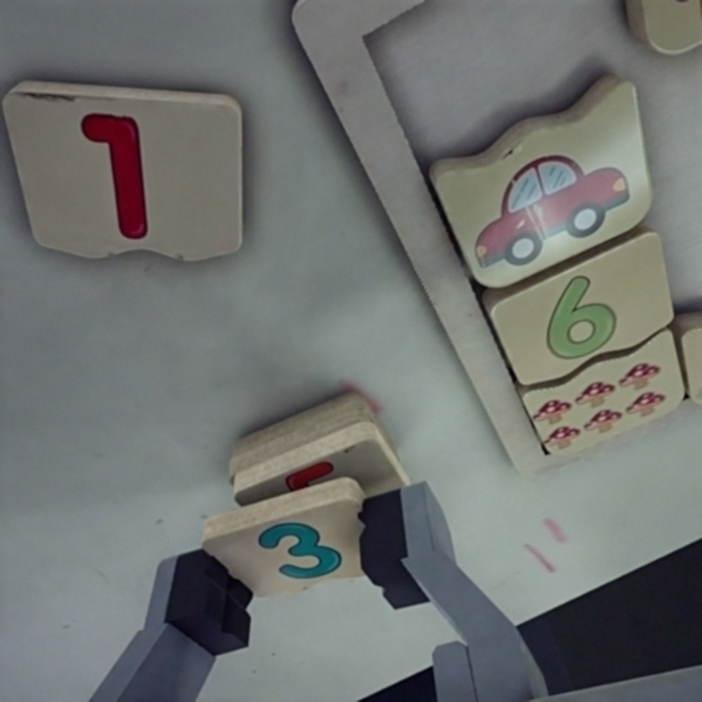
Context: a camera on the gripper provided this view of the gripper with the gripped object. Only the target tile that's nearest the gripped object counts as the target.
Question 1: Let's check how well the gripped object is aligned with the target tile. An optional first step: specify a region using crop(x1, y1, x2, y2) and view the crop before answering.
crop(70, 300, 460, 690)
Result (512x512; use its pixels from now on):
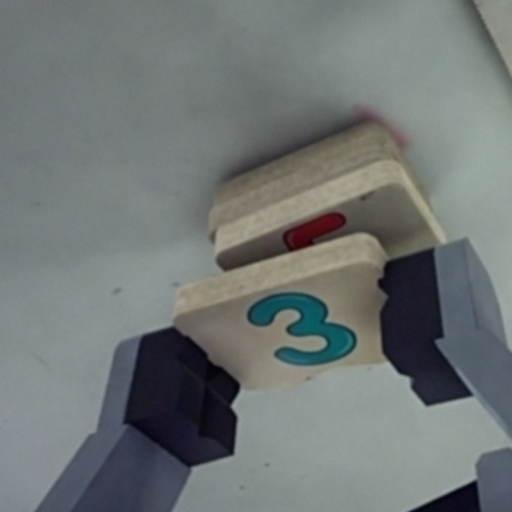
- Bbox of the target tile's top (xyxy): [217, 188, 448, 326]
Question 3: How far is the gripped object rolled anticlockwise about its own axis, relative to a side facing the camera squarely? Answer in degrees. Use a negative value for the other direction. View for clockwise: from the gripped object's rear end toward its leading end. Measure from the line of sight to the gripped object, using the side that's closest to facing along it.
26
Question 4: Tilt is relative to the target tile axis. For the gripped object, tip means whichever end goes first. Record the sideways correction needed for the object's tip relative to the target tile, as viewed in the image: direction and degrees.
Left, 5°
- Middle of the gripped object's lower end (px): x=305, y=304
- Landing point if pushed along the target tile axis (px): x=303, y=274
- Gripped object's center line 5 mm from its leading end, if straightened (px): x=307, y=330
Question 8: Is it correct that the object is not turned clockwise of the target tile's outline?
No
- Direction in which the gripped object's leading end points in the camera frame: [-0.04, -0.64, 0.77]
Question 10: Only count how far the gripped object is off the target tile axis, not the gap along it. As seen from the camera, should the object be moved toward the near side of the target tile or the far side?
near
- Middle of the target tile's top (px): x=338, y=264
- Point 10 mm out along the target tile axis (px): x=344, y=313
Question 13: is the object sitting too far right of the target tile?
no
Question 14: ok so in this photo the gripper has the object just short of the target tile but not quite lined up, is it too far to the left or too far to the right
too far to the left
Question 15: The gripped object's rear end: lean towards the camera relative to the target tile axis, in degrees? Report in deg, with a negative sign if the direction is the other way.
-1
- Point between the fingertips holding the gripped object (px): x=305, y=302
